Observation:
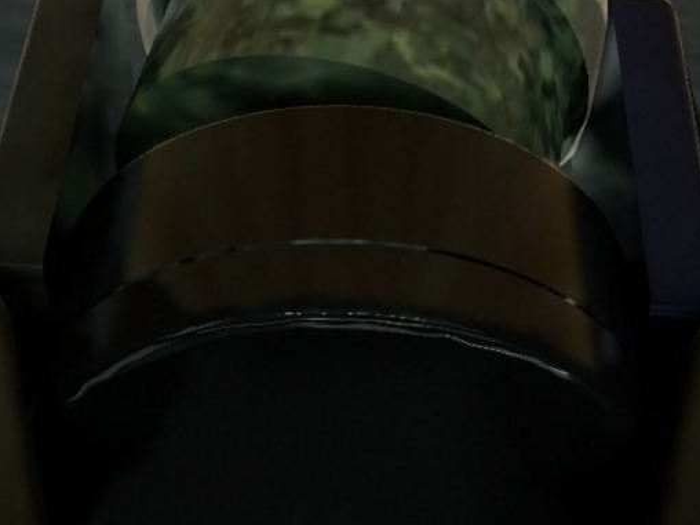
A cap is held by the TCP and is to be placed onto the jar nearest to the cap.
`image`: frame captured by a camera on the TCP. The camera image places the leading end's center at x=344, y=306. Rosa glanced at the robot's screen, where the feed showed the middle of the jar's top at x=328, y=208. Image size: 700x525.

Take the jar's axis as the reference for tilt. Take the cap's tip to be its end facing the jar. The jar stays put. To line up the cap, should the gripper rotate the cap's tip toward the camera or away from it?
Rotate the tip 8° toward the camera.
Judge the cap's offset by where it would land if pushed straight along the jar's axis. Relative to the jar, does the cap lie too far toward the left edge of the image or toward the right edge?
It lies too far toward the right edge.
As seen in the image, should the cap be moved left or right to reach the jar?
Left
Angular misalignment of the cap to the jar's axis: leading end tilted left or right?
Left
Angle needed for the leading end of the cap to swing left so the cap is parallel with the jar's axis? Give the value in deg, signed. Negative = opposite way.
-10
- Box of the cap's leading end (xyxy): [63, 103, 626, 453]
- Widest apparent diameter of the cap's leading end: 564 px
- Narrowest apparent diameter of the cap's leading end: 349 px
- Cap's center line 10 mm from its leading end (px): x=341, y=400
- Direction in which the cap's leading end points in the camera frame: [0.02, -0.74, 0.68]
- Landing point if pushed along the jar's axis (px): x=365, y=218
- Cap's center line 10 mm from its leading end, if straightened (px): x=319, y=405
